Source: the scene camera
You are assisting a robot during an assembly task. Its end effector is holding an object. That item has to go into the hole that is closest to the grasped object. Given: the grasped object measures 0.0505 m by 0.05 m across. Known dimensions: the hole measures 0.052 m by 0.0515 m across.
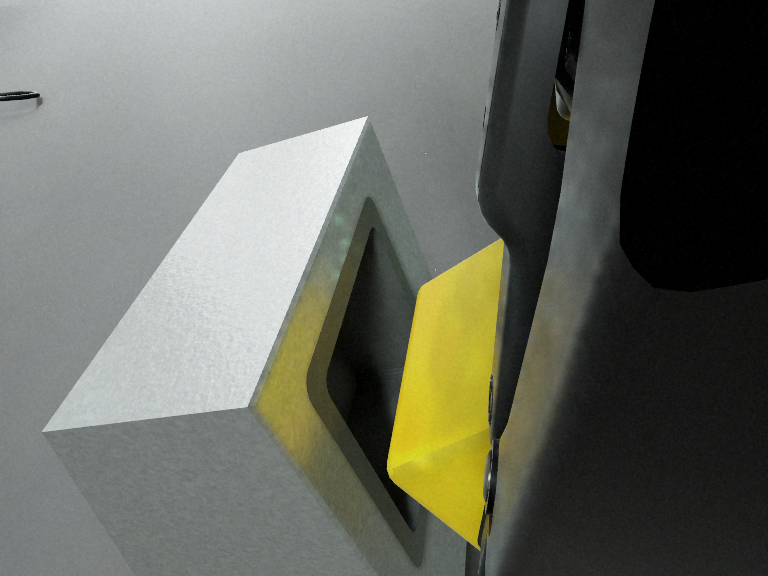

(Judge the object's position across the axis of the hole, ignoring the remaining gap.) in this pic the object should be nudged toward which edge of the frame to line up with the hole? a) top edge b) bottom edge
a

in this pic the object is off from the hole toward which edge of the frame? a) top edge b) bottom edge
b

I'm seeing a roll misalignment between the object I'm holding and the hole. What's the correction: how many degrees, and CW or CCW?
2° CCW

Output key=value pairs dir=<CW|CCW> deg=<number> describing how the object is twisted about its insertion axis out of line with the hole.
dir=CW deg=2

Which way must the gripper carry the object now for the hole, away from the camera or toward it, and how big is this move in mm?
Away from the camera, 7.7 mm.

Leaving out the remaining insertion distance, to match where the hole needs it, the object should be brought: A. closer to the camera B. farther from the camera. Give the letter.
B

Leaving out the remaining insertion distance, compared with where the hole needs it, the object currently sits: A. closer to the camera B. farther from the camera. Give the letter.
A

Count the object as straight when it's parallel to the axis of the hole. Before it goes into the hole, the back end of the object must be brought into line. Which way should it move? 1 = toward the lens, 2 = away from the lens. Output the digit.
2

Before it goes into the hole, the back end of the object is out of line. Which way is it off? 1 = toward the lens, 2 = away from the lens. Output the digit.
1

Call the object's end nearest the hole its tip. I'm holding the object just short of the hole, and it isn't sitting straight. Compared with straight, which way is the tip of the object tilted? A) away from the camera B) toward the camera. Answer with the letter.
A

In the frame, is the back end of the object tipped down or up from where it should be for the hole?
up

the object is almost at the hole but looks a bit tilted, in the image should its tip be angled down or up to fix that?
its tip should be angled up.
